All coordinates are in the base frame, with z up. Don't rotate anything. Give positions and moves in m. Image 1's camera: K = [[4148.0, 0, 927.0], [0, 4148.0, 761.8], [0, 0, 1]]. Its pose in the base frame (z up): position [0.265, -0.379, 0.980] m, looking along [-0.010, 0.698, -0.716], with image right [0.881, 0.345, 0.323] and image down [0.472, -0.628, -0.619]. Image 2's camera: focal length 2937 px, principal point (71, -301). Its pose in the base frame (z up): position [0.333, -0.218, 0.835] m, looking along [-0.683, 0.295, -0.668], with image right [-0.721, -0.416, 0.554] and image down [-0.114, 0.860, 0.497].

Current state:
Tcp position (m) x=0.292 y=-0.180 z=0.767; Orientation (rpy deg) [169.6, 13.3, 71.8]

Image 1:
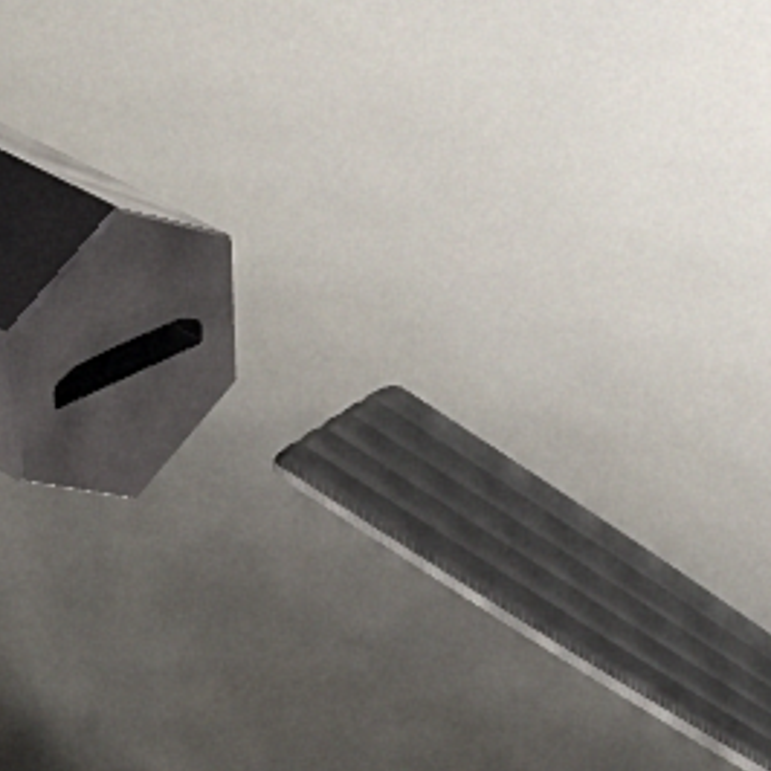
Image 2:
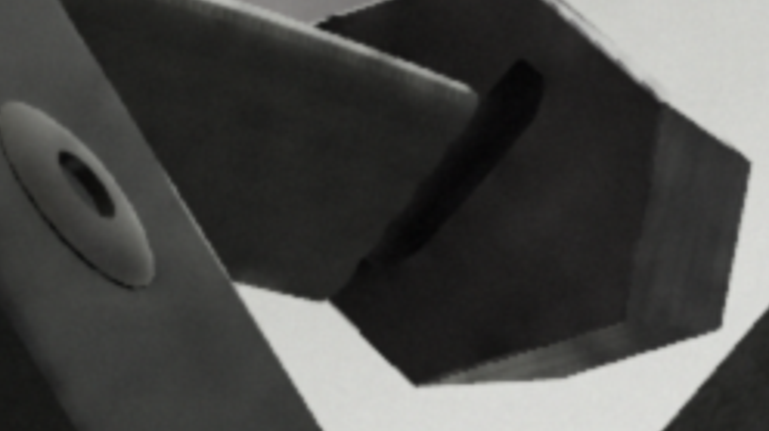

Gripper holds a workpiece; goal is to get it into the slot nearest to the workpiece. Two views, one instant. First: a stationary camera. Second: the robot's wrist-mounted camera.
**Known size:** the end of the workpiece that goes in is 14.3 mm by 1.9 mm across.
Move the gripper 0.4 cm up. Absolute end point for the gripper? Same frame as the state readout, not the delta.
x=0.292 y=-0.180 z=0.771
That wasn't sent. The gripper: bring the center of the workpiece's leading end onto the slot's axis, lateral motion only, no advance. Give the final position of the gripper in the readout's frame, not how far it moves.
x=0.292 y=-0.182 z=0.765
